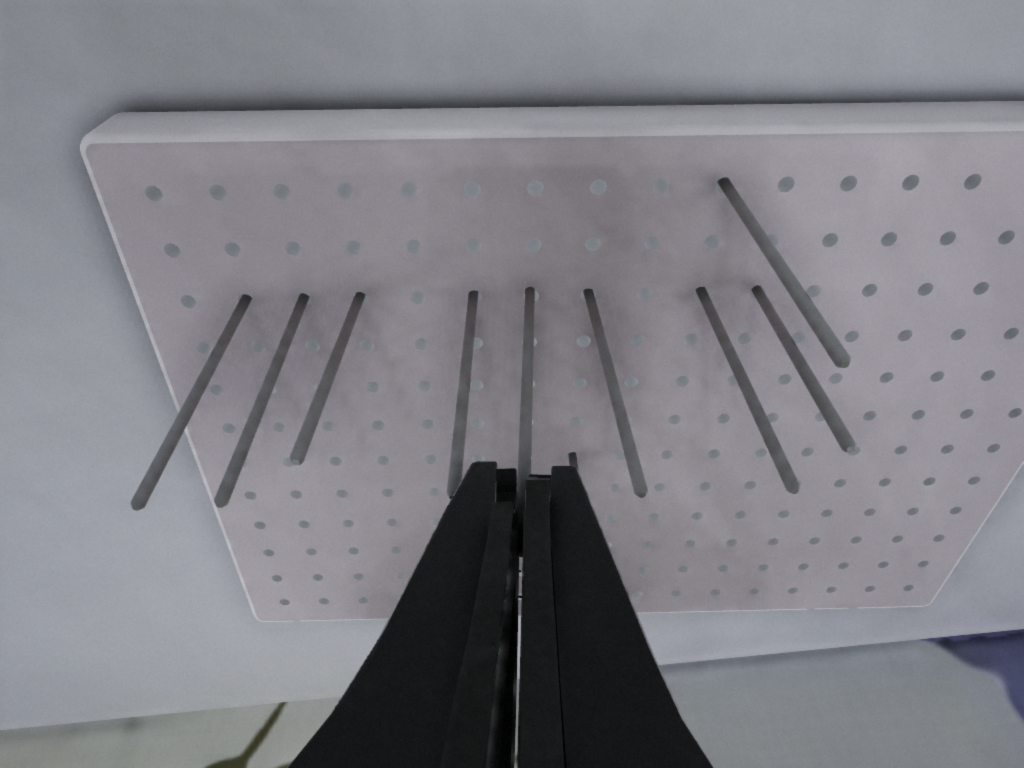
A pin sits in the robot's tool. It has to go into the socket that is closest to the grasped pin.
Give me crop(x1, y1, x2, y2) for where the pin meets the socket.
crop(430, 250, 610, 430)
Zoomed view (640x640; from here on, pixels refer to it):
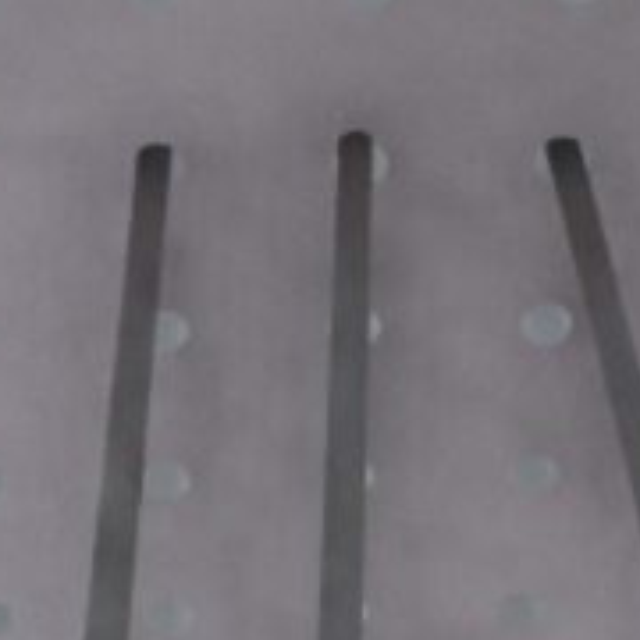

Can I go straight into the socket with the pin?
No. Swing the pin's tail end 3.5° right, pivoting on its leading end. Shift the pin 1.6 mm away from the camera. Then guide it straight in.
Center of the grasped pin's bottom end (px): (355, 138)
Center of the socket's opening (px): (360, 163)
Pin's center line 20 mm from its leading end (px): (347, 389)
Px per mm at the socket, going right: 20.4
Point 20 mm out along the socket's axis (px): (381, 405)
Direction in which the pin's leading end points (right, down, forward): [0.04, -0.63, 0.77]
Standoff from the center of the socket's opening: 0.4 mm
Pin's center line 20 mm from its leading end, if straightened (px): (376, 380)
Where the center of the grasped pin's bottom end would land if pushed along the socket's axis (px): (355, 134)
